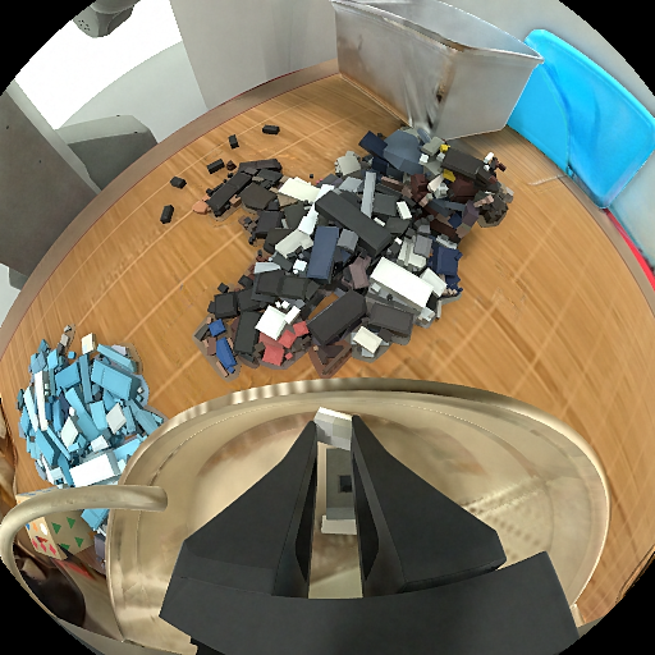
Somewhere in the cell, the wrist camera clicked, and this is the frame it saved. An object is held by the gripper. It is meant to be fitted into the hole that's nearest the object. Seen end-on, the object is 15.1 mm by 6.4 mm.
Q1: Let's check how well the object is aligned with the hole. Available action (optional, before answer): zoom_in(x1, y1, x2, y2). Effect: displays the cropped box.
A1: zoom_in(250, 380, 420, 550)
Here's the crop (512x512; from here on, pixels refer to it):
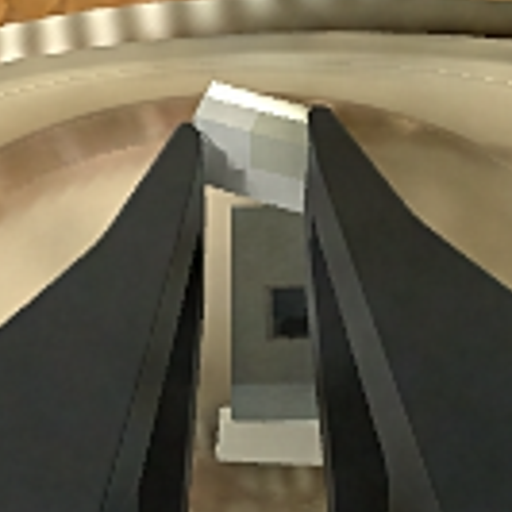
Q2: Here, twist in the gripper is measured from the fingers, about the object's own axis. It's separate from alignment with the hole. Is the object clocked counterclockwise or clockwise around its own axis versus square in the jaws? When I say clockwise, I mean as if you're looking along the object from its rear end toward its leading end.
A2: Clockwise
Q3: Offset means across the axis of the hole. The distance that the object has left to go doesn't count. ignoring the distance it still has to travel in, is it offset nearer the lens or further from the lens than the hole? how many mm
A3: further from the lens, 1.7 mm
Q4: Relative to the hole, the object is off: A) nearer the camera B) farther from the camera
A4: B
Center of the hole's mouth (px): x=331, y=309
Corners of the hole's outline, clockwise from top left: x=270, y=287, x=385, y=282, x=393, y=331, x=272, y=337
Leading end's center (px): x=258, y=181
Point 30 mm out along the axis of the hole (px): x=345, y=185
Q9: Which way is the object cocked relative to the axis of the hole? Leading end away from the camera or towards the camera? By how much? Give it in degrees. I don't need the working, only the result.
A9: 9.0° away
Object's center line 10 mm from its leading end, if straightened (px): x=258, y=129
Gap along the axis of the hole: 28.3 mm
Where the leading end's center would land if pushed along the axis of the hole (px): x=256, y=298
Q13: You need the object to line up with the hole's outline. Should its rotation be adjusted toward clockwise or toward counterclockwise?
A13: It should be adjusted toward counterclockwise.
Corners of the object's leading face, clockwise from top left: x=216, y=150, x=316, y=177, x=302, y=213, x=199, y=183
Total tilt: 9.0°
